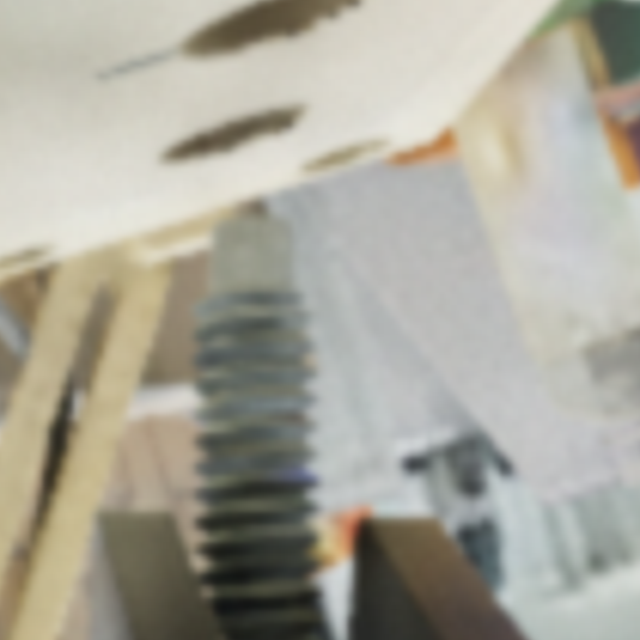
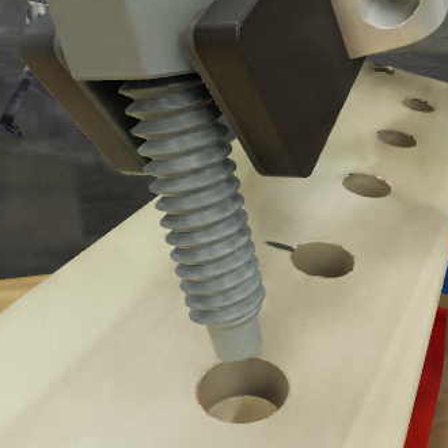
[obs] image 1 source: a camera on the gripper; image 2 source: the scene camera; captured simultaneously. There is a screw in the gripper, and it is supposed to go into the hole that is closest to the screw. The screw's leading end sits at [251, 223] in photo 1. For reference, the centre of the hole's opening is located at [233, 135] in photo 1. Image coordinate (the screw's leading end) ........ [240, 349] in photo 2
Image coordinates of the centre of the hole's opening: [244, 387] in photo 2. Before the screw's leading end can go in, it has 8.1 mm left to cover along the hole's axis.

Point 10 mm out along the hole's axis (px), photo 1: [267, 239]
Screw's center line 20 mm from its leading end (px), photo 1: [256, 442]
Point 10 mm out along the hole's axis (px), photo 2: [246, 342]
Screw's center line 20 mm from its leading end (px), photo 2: [208, 230]
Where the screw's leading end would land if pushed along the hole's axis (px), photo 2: [239, 385]
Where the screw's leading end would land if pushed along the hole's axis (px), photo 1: [224, 138]
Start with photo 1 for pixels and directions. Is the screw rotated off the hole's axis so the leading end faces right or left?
Right
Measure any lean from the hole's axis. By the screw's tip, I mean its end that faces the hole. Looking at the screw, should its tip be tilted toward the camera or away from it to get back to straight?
toward
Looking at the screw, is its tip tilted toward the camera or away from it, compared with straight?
away
